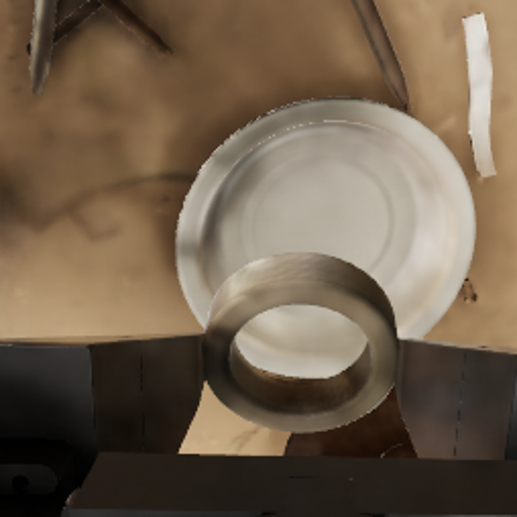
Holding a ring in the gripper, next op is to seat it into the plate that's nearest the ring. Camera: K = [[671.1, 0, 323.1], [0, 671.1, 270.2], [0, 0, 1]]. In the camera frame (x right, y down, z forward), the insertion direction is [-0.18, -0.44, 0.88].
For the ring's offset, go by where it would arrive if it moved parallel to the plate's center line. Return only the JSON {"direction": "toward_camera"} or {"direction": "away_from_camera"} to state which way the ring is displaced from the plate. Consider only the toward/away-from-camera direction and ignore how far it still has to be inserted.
{"direction": "toward_camera"}
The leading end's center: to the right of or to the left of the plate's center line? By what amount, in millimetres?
Left, 16.7 mm
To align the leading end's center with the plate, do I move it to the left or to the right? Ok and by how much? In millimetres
Right, 16.7 mm
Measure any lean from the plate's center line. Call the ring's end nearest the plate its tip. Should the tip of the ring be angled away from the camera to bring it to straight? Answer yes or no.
yes
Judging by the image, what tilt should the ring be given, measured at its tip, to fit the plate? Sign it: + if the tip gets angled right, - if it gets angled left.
-11°
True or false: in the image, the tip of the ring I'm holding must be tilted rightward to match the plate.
False
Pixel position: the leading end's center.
[301, 329]
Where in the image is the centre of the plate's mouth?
[331, 252]
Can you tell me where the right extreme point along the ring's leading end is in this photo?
[392, 306]
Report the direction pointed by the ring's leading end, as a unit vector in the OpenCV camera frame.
[-0.02, -0.55, 0.83]
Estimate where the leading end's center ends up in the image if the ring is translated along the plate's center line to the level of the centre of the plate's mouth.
[275, 244]
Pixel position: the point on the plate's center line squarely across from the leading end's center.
[371, 337]
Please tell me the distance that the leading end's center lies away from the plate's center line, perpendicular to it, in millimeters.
19.7 mm
